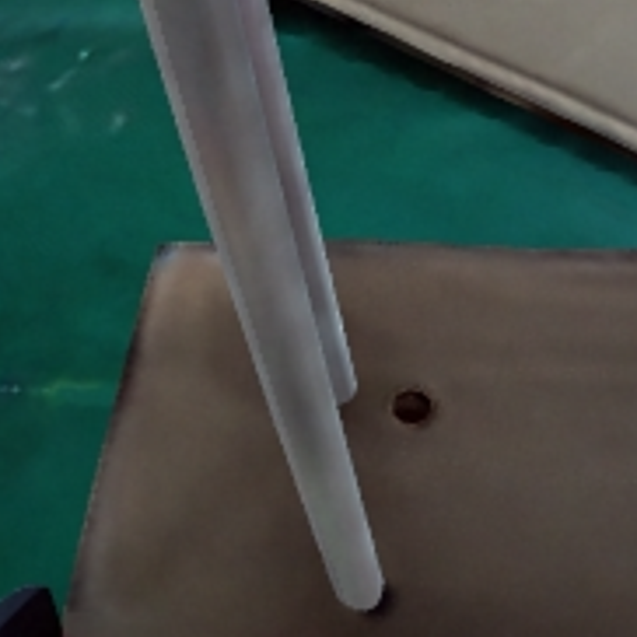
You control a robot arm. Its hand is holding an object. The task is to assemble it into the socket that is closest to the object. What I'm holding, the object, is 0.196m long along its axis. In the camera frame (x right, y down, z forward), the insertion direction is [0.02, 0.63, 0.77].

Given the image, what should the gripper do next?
Tilt the object's top 4° right, pivoting on its bottom. Move the object 8.2 mm right and 2.5 mm towards the camera. Then push it straight in.
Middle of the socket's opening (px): (411, 406)
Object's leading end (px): (336, 391)
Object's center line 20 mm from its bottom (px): (305, 276)
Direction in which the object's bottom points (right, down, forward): [0.08, 0.60, 0.79]

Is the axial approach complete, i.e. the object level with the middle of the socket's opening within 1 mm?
Yes
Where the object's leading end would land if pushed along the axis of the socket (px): (336, 395)
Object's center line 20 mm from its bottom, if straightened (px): (319, 270)
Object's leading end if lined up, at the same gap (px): (411, 403)
